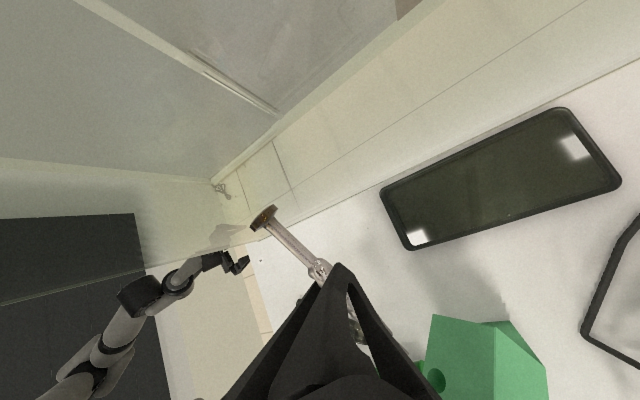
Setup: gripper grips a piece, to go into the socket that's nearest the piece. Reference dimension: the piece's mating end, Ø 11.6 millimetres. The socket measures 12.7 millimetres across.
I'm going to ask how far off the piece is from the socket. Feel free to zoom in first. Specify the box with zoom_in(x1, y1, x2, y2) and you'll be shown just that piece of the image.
zoom_in(360, 300, 460, 400)
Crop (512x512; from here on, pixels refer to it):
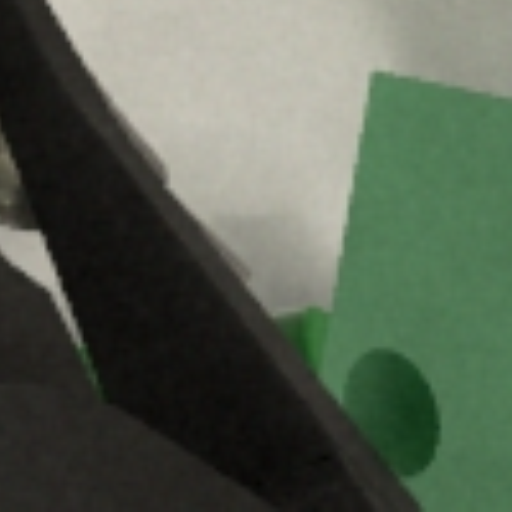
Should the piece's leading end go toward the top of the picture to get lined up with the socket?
No
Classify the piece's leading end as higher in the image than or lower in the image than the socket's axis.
Higher
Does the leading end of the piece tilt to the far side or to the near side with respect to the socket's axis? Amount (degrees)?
Near side, 2°
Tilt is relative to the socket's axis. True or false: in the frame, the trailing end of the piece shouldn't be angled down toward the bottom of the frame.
False
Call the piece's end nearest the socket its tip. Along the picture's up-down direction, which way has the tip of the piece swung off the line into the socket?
Downward
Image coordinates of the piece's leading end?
(244, 274)
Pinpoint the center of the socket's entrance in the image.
(389, 411)
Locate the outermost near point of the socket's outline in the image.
(437, 445)
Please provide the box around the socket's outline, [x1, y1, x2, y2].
[344, 349, 439, 478]
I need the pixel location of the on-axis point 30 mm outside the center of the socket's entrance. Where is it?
(226, 295)
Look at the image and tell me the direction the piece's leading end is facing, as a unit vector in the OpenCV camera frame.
[0.71, 0.70, 0.08]
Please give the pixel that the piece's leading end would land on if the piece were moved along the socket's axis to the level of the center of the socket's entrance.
(401, 386)
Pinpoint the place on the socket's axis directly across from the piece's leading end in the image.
(231, 299)
